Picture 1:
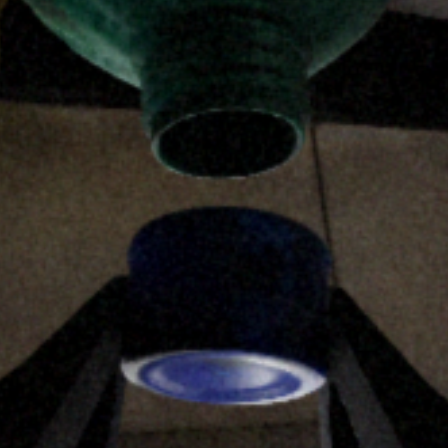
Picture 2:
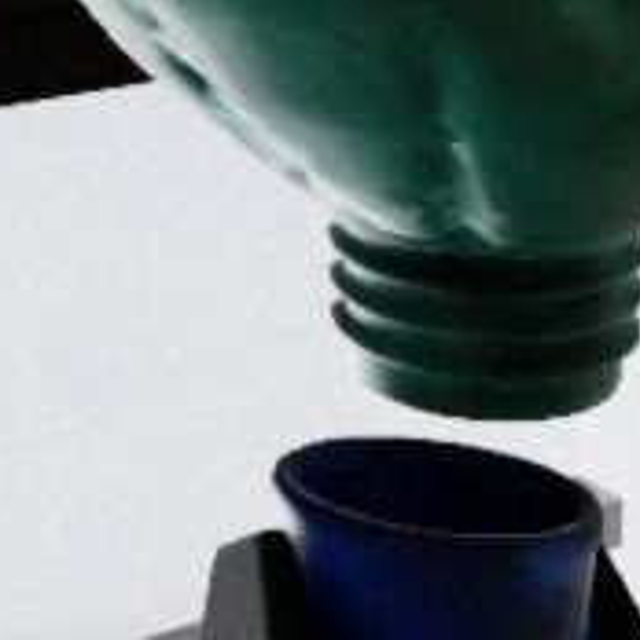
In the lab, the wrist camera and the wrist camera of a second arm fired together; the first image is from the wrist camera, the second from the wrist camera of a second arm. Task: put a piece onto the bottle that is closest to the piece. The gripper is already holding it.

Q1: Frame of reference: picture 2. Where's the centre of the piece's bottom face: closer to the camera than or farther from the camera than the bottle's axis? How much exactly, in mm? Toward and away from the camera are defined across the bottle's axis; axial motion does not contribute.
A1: farther, 7.4 mm

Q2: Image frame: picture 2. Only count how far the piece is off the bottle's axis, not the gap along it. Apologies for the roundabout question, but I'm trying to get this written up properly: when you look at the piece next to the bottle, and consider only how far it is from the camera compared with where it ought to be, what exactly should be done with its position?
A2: Move it closer to the camera

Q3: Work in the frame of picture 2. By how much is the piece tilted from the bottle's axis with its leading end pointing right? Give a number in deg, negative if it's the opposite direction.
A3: 3

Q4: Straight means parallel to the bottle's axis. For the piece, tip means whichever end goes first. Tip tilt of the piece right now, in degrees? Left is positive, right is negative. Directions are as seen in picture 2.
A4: -3°

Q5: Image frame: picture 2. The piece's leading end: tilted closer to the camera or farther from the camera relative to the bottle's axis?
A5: farther

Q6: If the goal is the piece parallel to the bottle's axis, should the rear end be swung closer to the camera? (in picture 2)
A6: no

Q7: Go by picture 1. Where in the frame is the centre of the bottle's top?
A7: (228, 146)

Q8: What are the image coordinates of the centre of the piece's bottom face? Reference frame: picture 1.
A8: (230, 253)

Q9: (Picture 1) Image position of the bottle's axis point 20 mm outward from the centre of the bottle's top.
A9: (235, 259)

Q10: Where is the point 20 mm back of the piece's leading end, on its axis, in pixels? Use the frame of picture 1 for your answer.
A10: (223, 378)

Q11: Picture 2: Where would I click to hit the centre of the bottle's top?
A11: (482, 369)

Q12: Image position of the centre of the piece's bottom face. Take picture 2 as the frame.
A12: (435, 484)

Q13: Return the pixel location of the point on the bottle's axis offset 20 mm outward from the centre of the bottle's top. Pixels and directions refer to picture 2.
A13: (478, 553)

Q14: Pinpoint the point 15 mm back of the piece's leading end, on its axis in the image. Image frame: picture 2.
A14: (425, 622)

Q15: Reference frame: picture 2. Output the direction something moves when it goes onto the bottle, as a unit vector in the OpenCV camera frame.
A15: [-0.02, -0.99, -0.16]

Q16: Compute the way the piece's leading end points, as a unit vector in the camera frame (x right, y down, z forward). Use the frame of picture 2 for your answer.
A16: [0.07, -1.00, -0.04]

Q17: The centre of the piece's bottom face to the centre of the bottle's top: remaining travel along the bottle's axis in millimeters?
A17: 16.1 mm

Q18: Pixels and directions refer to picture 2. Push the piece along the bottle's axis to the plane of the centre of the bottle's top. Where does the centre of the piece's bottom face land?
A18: (438, 339)

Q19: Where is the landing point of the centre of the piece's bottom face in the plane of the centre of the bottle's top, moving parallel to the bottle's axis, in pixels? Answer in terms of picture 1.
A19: (225, 168)

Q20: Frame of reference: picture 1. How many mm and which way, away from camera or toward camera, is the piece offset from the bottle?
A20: 8.6 mm away from the camera.
